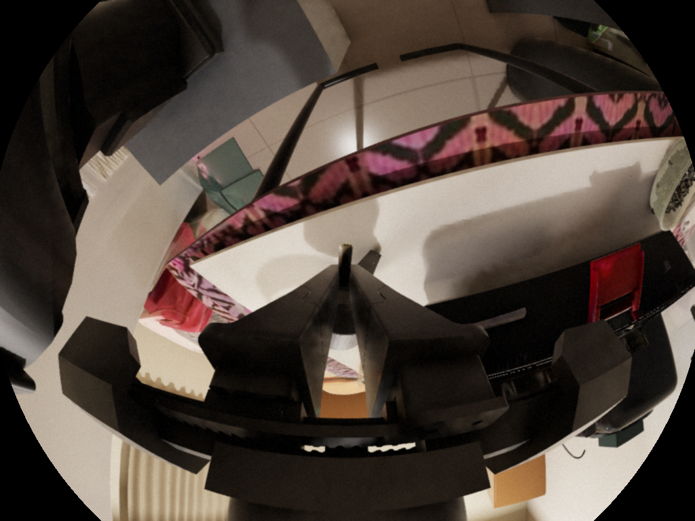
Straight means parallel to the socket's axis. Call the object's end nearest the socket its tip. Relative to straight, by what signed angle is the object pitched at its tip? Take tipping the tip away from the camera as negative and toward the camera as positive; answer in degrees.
+20°
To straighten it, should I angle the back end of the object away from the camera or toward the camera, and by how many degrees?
Toward the camera, 20 degrees
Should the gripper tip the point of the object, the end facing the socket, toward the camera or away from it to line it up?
Away from it
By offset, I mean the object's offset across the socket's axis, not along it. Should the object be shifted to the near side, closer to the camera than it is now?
Yes
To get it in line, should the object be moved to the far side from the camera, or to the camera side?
To the camera side, 6 mm.
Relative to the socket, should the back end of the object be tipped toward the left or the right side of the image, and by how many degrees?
Toward the right side, 7 degrees
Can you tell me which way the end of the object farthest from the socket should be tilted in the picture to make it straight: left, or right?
Right
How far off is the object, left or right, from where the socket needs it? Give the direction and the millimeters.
3 mm left
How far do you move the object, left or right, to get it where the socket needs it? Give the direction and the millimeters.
3 mm right
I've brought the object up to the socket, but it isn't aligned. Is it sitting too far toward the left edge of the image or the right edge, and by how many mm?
The left edge, 3 mm
